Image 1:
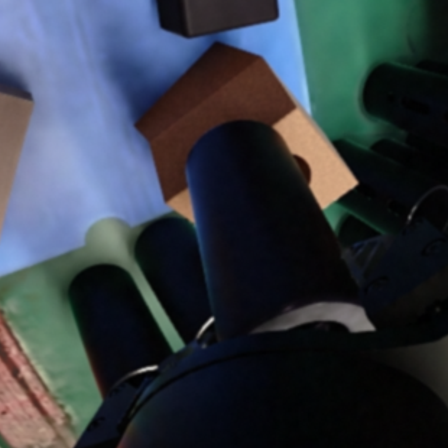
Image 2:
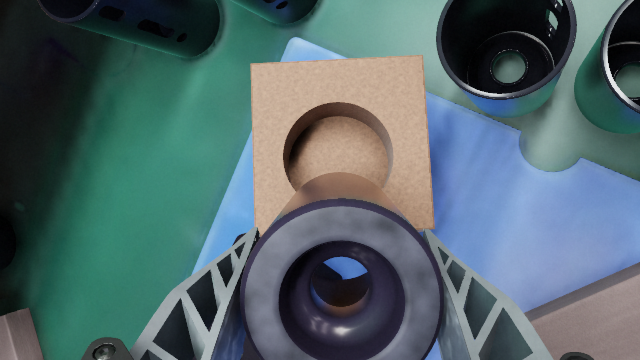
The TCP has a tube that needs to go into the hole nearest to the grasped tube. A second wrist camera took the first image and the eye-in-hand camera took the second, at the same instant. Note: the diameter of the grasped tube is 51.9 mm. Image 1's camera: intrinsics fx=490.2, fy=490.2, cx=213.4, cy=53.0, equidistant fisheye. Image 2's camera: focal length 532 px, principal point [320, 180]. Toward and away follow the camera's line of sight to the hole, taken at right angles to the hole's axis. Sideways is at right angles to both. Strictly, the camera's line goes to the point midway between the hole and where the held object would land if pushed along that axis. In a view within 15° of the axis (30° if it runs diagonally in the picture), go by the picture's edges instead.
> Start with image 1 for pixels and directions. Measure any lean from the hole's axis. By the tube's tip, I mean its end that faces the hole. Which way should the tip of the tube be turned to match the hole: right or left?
Left
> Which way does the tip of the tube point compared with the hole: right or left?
Right
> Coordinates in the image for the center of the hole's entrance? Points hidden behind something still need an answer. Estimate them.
[267, 189]
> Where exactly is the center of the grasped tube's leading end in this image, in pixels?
[238, 165]
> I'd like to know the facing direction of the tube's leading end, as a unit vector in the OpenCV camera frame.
[-0.15, -0.35, 0.92]
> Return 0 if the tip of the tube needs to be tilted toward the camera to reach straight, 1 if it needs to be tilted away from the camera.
0
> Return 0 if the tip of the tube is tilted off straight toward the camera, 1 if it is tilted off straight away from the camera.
1
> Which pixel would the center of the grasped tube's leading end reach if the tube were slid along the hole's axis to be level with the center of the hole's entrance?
[234, 157]
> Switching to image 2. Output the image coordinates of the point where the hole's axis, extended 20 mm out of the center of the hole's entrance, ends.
[338, 147]
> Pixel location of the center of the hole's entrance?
[338, 155]
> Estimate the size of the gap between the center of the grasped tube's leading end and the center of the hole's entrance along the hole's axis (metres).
0.005 m
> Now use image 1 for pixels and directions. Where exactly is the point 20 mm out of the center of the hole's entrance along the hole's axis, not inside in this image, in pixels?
[280, 215]
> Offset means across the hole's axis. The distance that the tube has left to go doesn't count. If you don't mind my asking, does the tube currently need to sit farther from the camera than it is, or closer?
farther
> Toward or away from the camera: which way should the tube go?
Away from the camera
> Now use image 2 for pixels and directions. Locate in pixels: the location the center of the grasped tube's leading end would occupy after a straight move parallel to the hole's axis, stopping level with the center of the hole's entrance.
[339, 228]
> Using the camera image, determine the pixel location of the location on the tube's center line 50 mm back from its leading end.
[340, 251]
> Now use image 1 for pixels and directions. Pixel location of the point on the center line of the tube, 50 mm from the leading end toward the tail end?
[261, 231]
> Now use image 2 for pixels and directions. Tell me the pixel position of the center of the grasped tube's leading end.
[339, 228]
